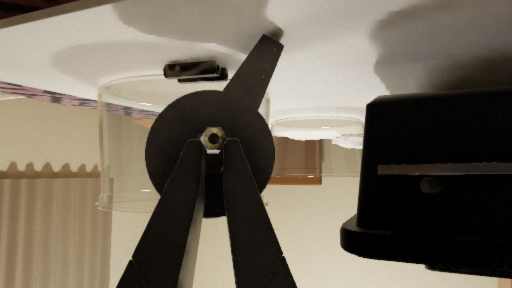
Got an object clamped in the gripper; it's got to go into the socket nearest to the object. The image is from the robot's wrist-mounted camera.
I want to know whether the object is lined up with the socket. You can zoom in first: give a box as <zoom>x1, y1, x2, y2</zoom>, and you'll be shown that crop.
<zoom>160, 90, 260, 190</zoom>
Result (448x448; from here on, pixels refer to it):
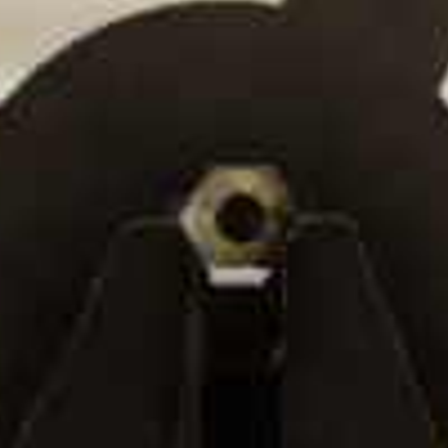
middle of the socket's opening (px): [229, 284]
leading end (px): [236, 242]
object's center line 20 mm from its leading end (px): [240, 222]
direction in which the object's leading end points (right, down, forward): [-0.12, 0.06, 0.99]
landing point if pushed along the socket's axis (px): [235, 247]
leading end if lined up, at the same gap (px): [229, 281]
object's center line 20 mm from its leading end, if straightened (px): [239, 217]
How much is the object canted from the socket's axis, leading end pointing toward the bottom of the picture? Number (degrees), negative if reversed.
-1
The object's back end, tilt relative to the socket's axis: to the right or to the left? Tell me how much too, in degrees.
0°
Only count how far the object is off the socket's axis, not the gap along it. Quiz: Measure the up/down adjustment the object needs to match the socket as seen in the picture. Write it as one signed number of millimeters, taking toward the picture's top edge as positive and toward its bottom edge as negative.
-2.6 mm
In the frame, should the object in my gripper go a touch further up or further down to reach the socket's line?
down
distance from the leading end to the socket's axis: 2.6 mm
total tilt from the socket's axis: 1°
